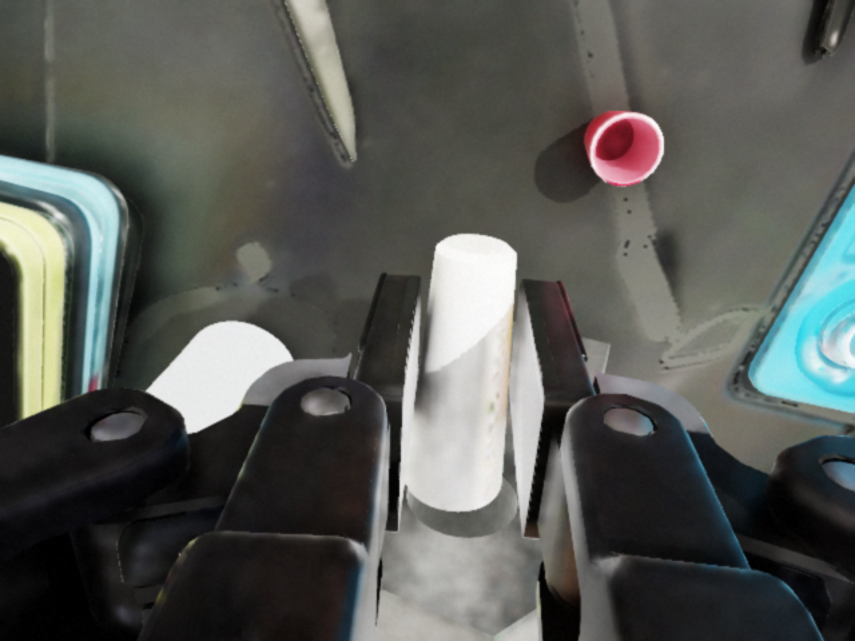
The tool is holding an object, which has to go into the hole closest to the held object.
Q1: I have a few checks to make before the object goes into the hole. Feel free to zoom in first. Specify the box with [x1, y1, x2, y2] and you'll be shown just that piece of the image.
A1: [220, 121, 740, 641]
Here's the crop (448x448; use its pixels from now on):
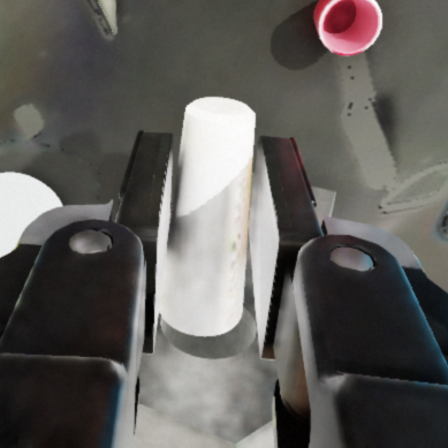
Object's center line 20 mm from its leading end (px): (208, 226)
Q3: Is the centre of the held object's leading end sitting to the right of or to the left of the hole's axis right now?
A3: Left
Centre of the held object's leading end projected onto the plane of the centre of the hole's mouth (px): (197, 329)
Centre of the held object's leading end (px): (199, 308)
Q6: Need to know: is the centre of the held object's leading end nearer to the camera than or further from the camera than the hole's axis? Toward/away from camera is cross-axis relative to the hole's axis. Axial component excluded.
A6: Nearer
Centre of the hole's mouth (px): (208, 323)
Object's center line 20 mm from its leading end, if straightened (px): (208, 226)
